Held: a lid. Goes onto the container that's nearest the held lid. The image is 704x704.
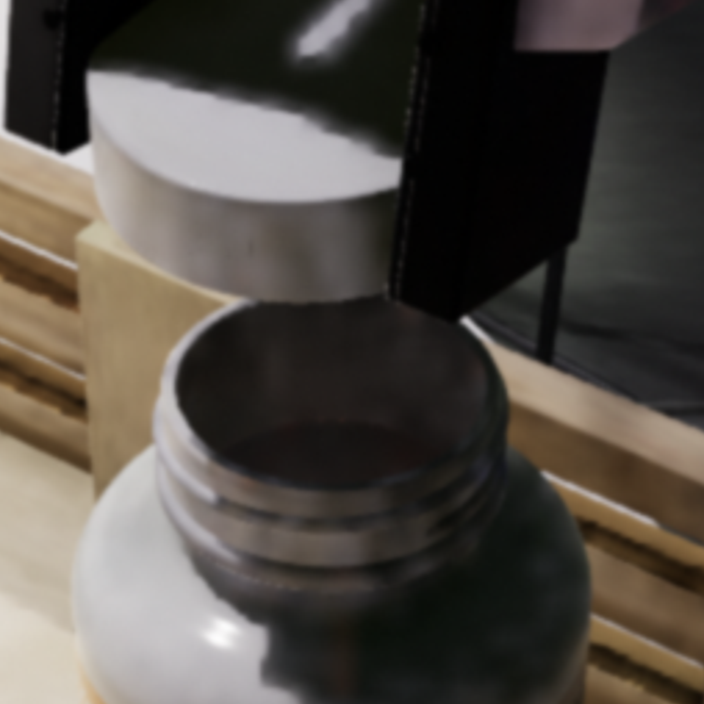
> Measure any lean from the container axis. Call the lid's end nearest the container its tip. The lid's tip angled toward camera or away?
away

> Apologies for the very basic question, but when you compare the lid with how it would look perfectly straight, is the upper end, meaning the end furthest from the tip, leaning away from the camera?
No

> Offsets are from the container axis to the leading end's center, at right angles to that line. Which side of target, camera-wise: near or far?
Near.

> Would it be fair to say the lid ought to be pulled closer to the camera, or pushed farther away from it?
pushed

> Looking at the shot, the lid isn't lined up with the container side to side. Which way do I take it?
Right

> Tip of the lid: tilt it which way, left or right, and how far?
2° to the left

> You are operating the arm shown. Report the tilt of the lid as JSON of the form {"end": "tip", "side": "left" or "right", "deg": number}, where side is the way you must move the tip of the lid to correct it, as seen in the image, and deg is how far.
{"end": "tip", "side": "left", "deg": 2}
